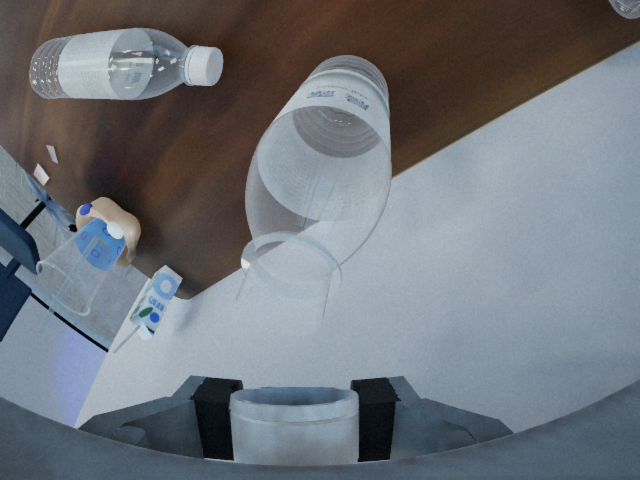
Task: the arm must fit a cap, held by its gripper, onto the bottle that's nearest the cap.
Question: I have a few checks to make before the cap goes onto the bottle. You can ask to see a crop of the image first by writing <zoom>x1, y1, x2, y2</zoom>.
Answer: <zoom>140, 90, 530, 480</zoom>
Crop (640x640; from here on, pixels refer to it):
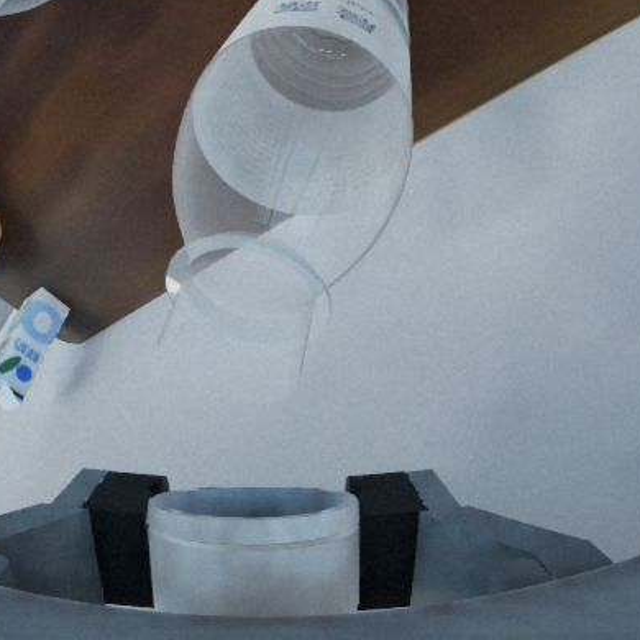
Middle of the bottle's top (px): x=245, y=304
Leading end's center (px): x=253, y=499
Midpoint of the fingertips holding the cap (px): x=257, y=510
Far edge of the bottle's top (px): x=236, y=348
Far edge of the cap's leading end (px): x=240, y=485
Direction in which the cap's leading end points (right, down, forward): [-0.02, -0.95, 0.32]
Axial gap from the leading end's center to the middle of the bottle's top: 38.1 mm
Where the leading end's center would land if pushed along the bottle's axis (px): x=296, y=304
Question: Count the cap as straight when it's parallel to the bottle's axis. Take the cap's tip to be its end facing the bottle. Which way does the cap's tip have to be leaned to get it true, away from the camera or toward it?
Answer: Away
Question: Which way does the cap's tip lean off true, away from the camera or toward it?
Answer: Toward
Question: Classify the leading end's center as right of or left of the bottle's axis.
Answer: Right
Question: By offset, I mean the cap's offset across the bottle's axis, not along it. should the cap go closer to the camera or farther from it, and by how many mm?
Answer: farther from the camera, 4.1 mm
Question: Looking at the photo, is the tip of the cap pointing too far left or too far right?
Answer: It's pointing too far left.
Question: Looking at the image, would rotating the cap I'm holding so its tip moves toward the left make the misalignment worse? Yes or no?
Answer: Yes
